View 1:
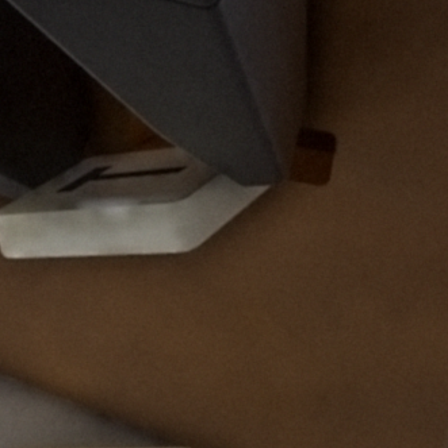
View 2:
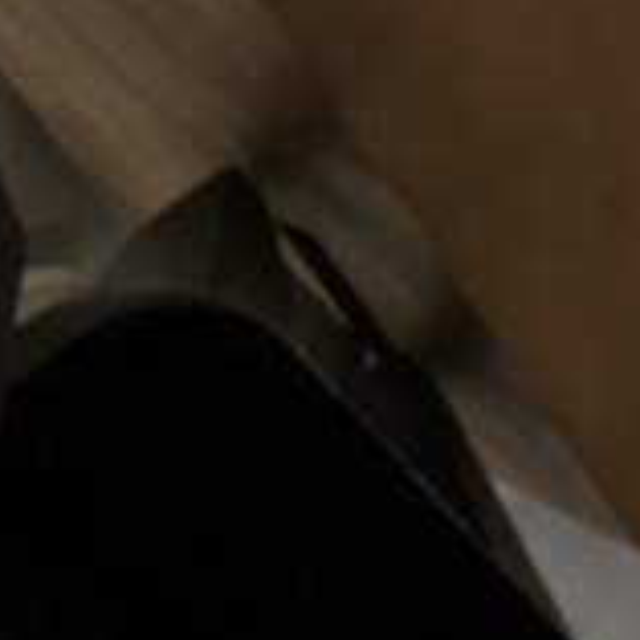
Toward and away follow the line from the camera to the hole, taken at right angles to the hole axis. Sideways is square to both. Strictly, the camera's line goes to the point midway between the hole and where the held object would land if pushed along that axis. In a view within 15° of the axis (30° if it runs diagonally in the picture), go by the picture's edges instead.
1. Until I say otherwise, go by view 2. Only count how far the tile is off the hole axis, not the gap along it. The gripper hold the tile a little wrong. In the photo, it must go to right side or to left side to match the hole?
Right side

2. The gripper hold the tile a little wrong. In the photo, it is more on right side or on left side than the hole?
Left side

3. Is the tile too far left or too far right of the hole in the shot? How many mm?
Left, 5.0 mm

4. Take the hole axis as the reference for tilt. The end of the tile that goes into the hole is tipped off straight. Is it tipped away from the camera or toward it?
toward

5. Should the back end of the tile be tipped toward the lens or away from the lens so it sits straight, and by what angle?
Toward the lens, 3°
